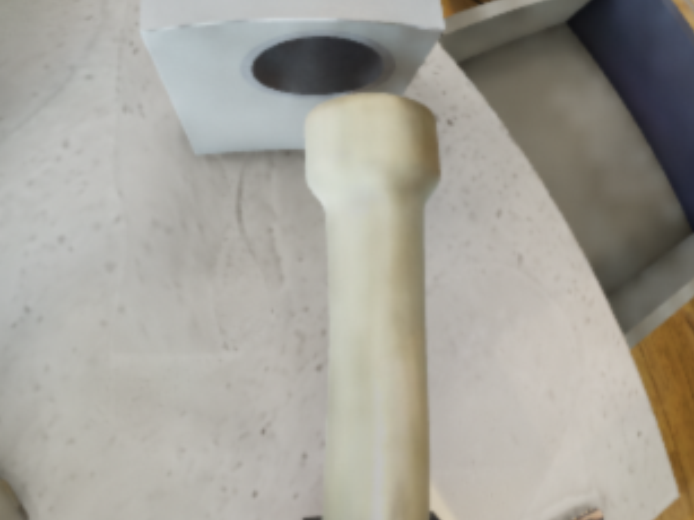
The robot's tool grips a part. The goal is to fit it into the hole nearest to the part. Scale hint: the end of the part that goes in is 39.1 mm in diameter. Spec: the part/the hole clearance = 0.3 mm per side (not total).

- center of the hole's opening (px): [318, 68]
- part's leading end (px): [370, 116]
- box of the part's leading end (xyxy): [306, 89, 434, 138]
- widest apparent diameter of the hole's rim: 133 px
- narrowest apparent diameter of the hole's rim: 59 px
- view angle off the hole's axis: 60°
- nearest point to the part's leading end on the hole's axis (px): [320, 116]
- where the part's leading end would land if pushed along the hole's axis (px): [366, 68]
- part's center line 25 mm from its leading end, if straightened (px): [375, 192]

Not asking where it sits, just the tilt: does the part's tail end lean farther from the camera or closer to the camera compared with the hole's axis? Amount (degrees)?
0°

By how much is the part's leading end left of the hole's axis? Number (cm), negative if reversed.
-1.5

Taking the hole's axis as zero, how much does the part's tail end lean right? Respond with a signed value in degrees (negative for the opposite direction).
-1
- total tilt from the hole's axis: 1°
